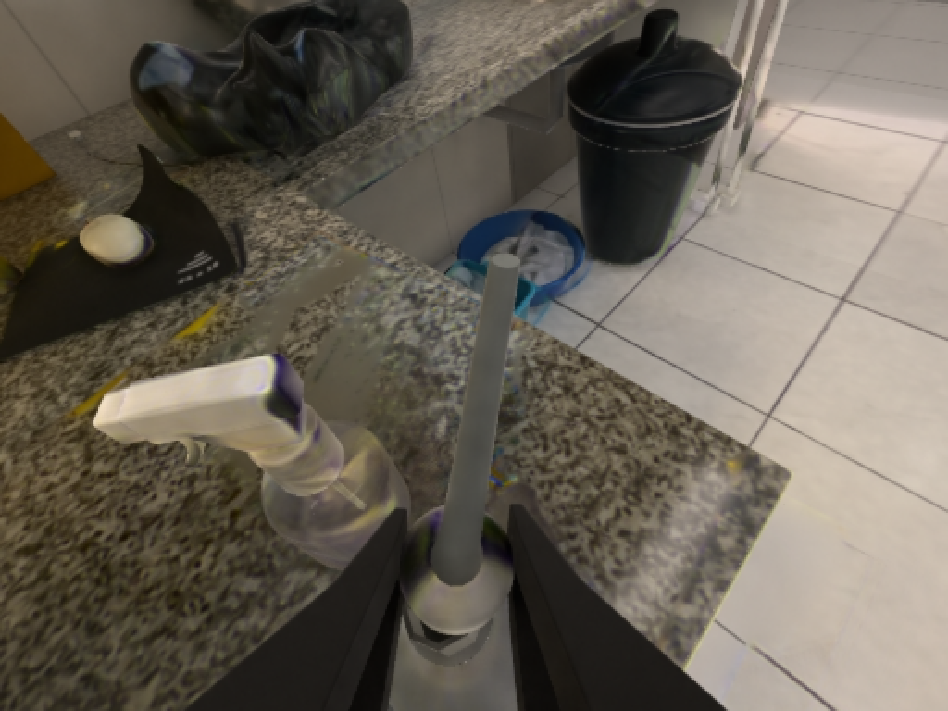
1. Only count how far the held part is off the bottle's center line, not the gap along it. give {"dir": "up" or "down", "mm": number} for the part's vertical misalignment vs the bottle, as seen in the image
{"dir": "up", "mm": 5.2}

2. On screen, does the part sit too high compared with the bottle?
Yes

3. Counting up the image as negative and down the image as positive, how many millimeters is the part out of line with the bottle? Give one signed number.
-5.2 mm

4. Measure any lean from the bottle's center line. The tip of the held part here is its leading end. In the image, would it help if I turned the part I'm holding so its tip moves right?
Yes

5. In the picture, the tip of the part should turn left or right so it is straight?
right

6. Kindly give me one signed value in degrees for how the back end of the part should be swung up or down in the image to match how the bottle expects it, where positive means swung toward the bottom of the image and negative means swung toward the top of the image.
-4°

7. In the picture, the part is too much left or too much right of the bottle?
Too much right

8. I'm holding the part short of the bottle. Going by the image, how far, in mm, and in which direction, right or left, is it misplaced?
5.0 mm, right

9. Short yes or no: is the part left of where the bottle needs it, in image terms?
No
